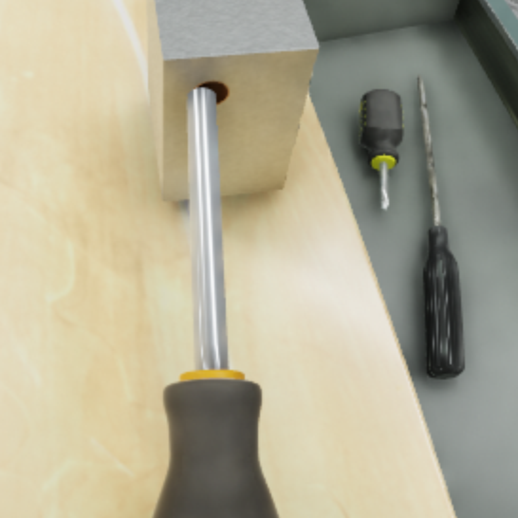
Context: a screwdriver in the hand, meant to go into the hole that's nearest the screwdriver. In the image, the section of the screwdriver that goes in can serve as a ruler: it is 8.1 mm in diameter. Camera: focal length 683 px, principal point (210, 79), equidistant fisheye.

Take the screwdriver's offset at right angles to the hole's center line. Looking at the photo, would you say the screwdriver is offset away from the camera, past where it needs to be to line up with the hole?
No
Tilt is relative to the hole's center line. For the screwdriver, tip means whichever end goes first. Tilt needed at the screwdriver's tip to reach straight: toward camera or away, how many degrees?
Away, 8°
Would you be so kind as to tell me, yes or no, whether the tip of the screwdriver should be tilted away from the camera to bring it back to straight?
Yes
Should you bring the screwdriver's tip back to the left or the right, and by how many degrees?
The left, 8°
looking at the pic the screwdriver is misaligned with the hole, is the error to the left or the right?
to the left
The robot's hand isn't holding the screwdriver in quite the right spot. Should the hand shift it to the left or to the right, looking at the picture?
It should shift it to the right.
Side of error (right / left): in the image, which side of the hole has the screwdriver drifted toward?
Left
